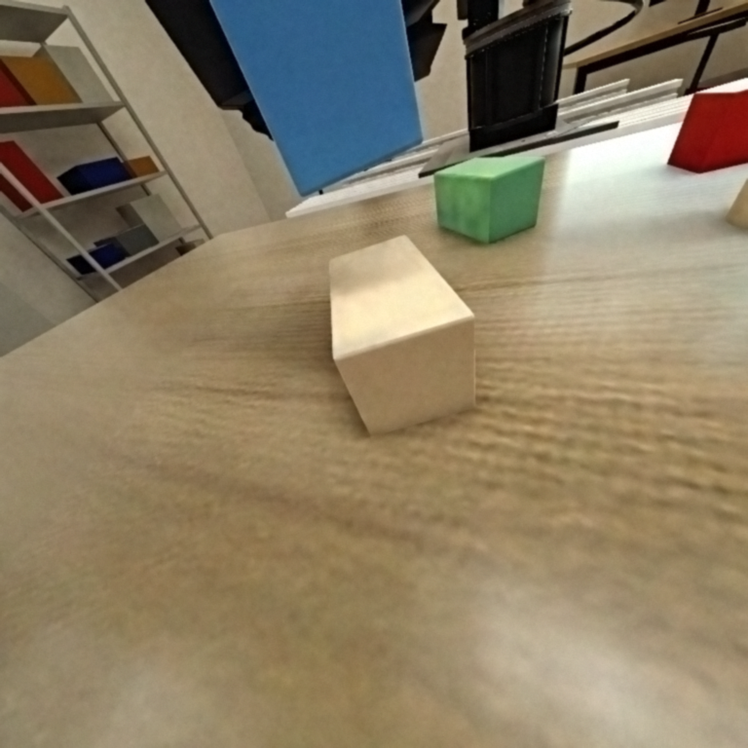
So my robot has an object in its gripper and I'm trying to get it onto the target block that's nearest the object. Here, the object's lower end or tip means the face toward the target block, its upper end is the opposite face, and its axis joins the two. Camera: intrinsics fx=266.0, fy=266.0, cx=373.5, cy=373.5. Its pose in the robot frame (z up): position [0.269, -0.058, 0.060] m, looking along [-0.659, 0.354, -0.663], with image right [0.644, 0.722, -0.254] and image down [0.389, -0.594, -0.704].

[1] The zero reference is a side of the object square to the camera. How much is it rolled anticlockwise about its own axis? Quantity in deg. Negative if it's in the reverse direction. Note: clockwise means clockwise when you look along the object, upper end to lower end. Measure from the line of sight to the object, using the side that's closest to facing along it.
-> -2
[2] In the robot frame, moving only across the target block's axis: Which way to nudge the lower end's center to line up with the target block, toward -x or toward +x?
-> +x
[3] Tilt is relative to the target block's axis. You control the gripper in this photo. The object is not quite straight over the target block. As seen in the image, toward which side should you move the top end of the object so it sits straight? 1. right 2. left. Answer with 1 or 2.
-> 1
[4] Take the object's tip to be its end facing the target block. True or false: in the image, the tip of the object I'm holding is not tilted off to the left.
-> True
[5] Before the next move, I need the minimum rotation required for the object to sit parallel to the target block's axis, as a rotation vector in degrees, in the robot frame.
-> [-4, 3, 0]
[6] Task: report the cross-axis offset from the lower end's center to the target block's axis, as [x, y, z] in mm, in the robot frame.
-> [16.3, -14.4, 0.0]
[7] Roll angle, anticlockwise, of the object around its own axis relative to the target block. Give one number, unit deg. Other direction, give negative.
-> -5
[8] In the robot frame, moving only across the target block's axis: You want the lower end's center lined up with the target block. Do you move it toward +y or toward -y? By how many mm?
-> 14.4 mm -y
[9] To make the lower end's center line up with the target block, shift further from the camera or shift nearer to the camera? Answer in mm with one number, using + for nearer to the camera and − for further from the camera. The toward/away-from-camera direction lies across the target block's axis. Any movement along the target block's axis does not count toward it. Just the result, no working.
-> +21.7
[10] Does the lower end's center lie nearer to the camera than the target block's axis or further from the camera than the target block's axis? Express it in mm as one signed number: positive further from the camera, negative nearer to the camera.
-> +21.7
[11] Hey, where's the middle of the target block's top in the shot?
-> (379, 277)
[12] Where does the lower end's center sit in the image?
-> (356, 160)
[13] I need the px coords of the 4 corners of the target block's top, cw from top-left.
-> (327, 258), (406, 232), (478, 313), (330, 358)
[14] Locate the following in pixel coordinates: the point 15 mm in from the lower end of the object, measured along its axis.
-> (333, 86)
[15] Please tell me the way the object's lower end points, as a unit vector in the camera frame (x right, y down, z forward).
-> [0.33, 0.68, 0.65]
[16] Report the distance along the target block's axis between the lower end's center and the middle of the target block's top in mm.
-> 24.7 mm
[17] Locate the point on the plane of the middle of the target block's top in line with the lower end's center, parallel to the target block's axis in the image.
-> (377, 250)
